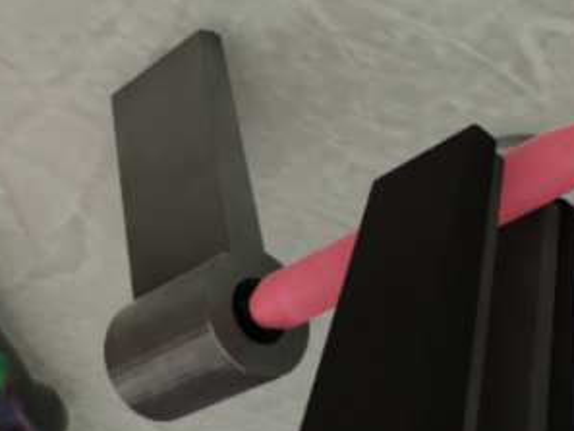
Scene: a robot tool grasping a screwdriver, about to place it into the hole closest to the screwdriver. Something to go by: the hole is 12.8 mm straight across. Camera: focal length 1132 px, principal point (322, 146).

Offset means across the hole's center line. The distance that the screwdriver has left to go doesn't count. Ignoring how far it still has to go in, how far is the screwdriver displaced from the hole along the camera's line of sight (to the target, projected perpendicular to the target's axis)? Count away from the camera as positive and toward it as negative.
-4.7 mm

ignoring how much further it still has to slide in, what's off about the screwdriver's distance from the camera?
it's too close
